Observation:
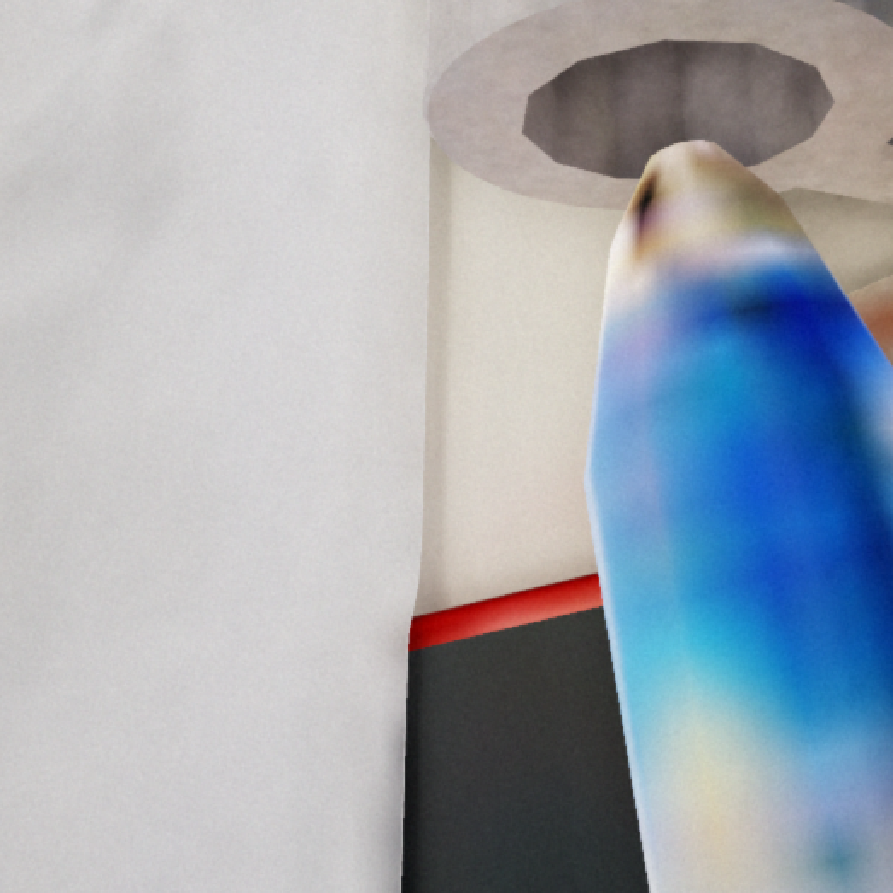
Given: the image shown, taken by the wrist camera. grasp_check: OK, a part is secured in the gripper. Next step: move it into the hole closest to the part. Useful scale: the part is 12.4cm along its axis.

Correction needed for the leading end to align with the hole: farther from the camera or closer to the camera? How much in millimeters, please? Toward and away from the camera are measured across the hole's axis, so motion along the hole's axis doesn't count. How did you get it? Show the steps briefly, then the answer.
Leading end at (683, 157), hole at (678, 117)
Gap along the axis ≈ 3.5 mm
Pushed straight in, it lands at (680, 118)
Its miss has a component of 0.8 px farther from the camera
Scale that way ≈ 5.38 px/mm
Offset = 0.8 / 5.38 = 0.1 mm
Final answer: 0.1 mm closer
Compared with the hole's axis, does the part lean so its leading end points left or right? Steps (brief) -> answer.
Leading end at (683, 157)
30 mm back along its center line: (777, 556)
If it were straight, that would be at (717, 566)
The difference has a component of 61.0 px right
At about 14.85 px/mm, that's 61.0 / 14.85 = 4.1 mm
Its tail end leans asin(4.1 / 30) = 8° that way, so its leading end points left
Final answer: Left
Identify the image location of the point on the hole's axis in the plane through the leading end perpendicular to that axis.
(681, 156)
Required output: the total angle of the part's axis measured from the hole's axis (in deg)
8
